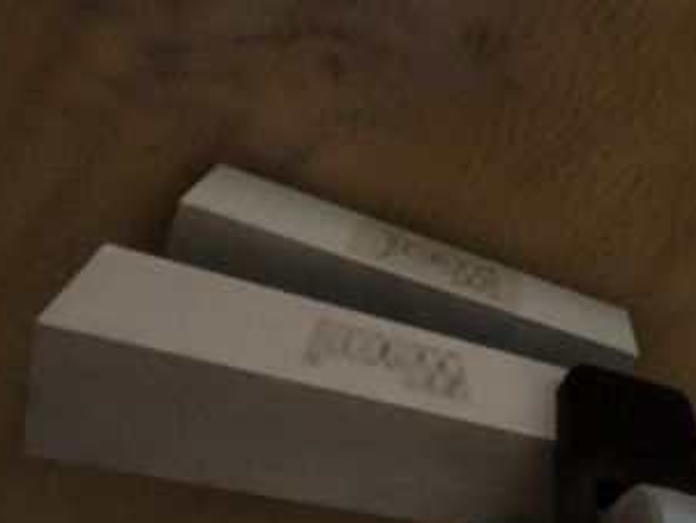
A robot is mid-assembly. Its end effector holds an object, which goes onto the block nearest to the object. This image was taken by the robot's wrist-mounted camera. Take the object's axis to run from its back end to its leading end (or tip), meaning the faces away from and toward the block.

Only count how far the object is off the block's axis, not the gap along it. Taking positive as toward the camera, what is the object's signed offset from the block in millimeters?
-1.4 mm
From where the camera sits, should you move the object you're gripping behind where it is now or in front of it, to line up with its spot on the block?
In front
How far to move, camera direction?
1.4 mm toward the camera.
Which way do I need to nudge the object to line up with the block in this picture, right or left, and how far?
Right, 3.4 mm
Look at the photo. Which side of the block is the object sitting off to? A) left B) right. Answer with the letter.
A
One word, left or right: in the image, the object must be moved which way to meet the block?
right
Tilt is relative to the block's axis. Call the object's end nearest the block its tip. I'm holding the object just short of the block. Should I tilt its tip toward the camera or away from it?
Away from the camera.
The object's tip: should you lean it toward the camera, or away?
away
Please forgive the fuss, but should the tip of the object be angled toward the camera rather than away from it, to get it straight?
No
